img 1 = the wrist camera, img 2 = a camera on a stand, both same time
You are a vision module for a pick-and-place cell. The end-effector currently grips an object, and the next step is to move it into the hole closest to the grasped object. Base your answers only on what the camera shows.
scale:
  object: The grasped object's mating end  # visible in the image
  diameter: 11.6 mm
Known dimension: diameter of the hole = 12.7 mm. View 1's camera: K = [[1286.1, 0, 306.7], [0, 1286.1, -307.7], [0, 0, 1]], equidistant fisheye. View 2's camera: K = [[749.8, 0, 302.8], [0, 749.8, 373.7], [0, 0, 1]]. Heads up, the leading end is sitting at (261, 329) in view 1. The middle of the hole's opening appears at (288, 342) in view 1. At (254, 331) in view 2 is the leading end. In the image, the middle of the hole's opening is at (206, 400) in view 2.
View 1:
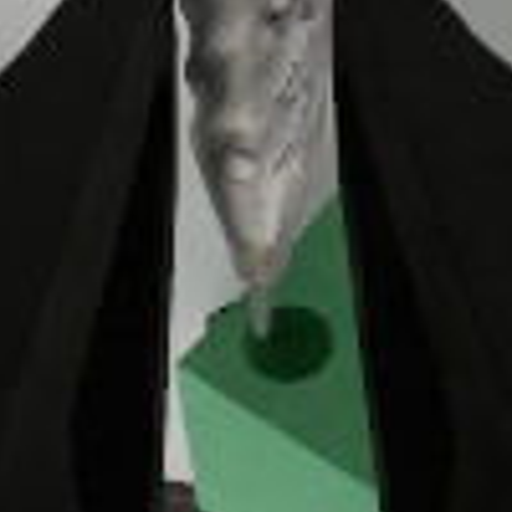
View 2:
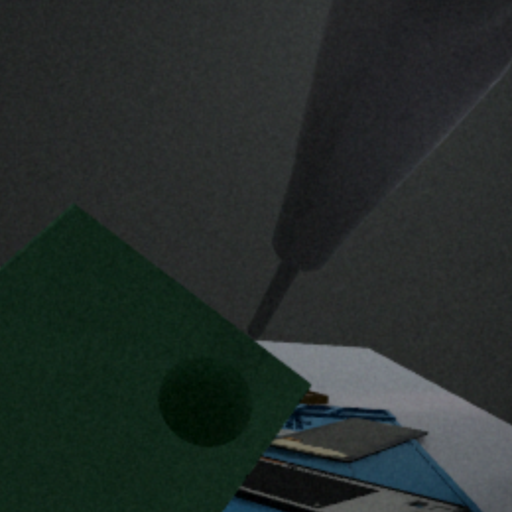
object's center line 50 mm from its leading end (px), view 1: (255, 105)
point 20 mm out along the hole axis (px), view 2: (248, 335)
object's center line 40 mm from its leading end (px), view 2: (393, 77)
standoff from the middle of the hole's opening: 12.1 mm
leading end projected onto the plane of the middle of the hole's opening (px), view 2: (229, 369)
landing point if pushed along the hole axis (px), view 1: (263, 372)
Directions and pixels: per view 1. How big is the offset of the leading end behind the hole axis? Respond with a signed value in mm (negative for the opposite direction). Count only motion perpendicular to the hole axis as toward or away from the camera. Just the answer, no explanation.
-4.6
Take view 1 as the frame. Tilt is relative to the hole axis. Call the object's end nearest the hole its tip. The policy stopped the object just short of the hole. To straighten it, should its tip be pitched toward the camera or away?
Its tip should be pitched toward the camera.
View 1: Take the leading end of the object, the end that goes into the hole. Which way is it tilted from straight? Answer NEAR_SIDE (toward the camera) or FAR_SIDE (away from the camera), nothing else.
FAR_SIDE
